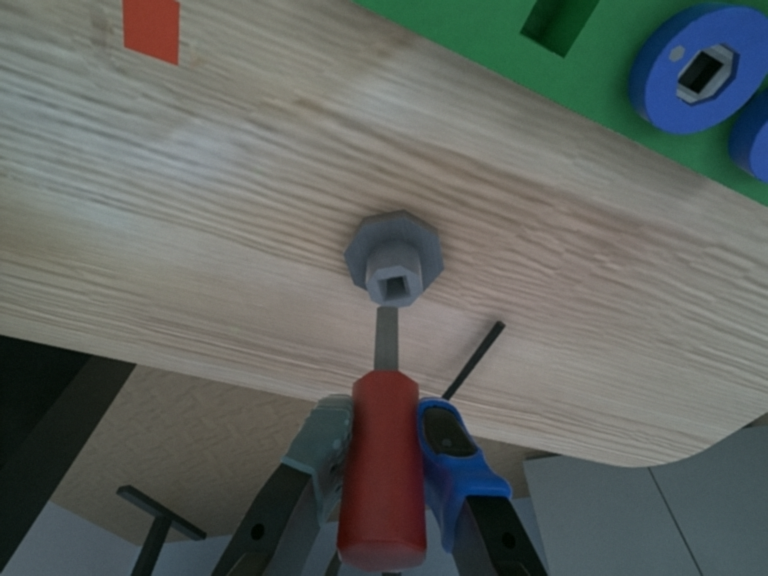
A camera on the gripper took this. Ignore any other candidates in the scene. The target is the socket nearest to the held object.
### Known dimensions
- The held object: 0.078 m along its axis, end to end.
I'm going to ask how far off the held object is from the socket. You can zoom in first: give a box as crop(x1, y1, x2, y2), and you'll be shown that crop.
crop(260, 180, 480, 400)
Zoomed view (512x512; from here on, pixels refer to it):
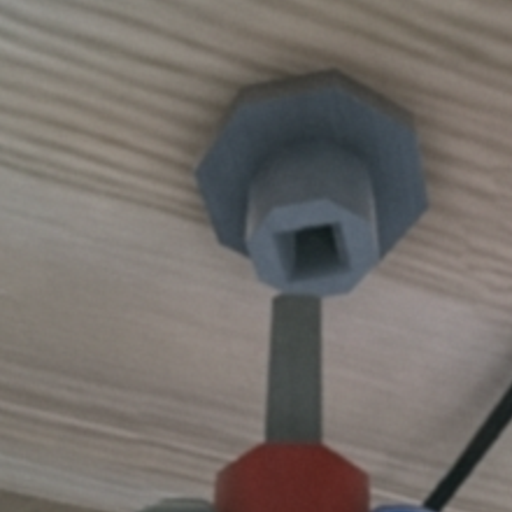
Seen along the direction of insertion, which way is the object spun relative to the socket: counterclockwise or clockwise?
It's spun clockwise.
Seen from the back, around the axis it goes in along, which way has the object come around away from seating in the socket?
Clockwise
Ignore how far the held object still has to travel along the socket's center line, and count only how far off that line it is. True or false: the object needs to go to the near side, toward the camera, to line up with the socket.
False
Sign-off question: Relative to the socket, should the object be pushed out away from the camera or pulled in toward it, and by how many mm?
Out away from the camera, 14.9 mm
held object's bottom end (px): (297, 307)
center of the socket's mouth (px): (312, 252)
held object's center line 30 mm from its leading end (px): (293, 461)
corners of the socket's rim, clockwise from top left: (274, 233), (337, 223), (349, 271), (288, 280)
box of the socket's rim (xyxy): [274, 223, 349, 280]
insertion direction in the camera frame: [0.02, -0.63, 0.77]
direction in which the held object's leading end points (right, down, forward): [0.02, -0.63, 0.78]
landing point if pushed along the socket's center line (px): (299, 189)
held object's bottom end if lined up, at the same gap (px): (312, 373)
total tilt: 1°
